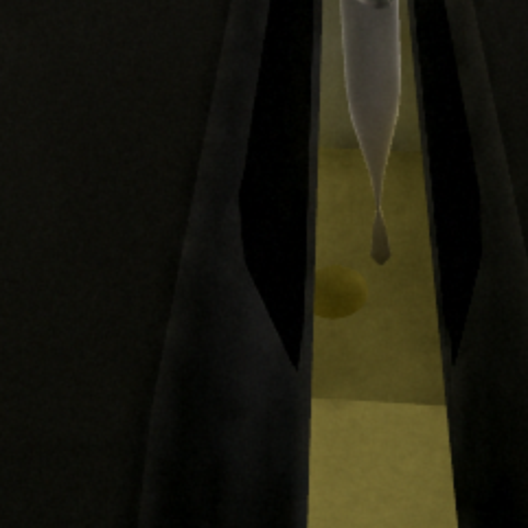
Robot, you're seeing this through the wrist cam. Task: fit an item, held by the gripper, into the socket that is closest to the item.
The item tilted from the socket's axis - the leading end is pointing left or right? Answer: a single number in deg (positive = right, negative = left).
1

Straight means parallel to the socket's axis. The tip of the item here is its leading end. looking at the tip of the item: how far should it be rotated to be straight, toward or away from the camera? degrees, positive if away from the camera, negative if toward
-8°

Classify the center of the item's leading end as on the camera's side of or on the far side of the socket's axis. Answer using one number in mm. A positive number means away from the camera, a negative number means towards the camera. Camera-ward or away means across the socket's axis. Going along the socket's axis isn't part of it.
2.6

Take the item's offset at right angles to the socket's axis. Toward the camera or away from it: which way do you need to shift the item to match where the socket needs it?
Toward

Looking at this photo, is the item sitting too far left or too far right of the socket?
It's sitting too far right.

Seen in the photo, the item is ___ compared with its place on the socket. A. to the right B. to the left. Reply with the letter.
A
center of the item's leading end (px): [381, 263]
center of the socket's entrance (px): [334, 291]
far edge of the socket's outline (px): [334, 265]
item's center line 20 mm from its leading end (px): [376, 170]
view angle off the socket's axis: 41°
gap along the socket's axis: 2.1 mm
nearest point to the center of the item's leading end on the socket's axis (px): [334, 280]
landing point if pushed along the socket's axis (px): [381, 274]
